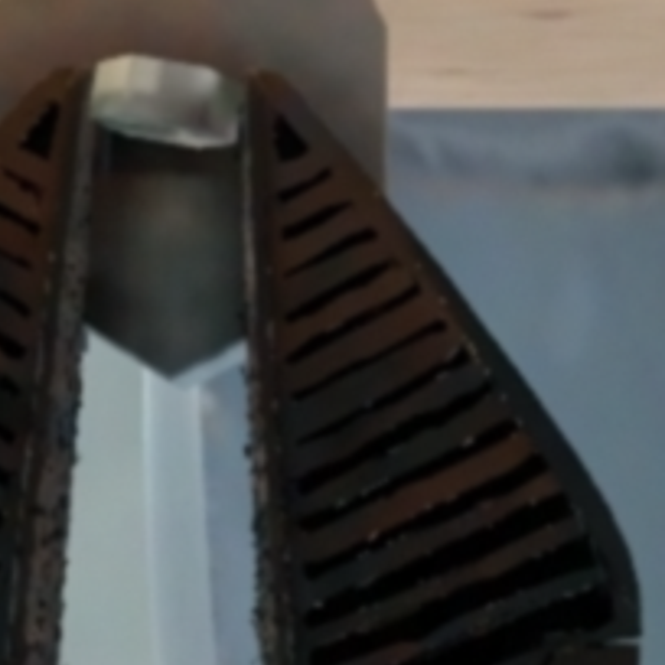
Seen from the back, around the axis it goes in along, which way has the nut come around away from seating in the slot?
Clockwise
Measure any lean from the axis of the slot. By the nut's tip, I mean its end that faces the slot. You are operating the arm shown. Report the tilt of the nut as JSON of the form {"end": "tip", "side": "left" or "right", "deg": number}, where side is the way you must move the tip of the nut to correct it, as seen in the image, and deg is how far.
{"end": "tip", "side": "right", "deg": 4}
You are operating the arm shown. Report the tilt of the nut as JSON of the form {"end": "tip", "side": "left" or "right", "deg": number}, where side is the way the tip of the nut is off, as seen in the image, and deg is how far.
{"end": "tip", "side": "left", "deg": 4}
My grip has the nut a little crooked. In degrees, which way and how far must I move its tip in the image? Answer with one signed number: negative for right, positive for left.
-4°
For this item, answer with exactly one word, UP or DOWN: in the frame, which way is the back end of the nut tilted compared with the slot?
DOWN
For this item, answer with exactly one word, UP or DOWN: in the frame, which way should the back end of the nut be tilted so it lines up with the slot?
UP
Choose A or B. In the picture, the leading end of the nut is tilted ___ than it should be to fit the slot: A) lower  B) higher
B
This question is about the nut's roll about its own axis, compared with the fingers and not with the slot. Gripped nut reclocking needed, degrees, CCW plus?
+9°
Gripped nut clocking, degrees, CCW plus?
-9°
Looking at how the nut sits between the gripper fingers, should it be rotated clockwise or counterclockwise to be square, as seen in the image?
Counterclockwise
